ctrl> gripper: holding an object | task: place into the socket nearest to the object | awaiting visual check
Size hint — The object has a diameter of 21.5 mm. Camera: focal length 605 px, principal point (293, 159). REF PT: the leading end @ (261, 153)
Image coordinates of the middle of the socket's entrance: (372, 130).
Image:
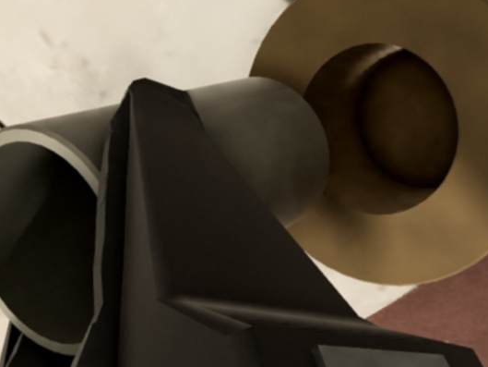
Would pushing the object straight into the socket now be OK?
Not yet. Swing the object's back end 5° toward the top of the picture, pivoting on its leading end. Shift the object 14.1 mm to the near side. Then guide it straight in.
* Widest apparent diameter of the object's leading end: 152 px
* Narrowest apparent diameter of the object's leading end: 126 px
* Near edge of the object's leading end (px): (327, 137)
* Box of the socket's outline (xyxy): [298, 42, 458, 214]
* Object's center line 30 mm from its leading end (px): (106, 217)
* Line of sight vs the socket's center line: 24°
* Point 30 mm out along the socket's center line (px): (251, 159)
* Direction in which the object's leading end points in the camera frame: [0.47, -0.22, 0.85]
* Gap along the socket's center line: 7.6 mm
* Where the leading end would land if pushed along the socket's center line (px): (289, 146)
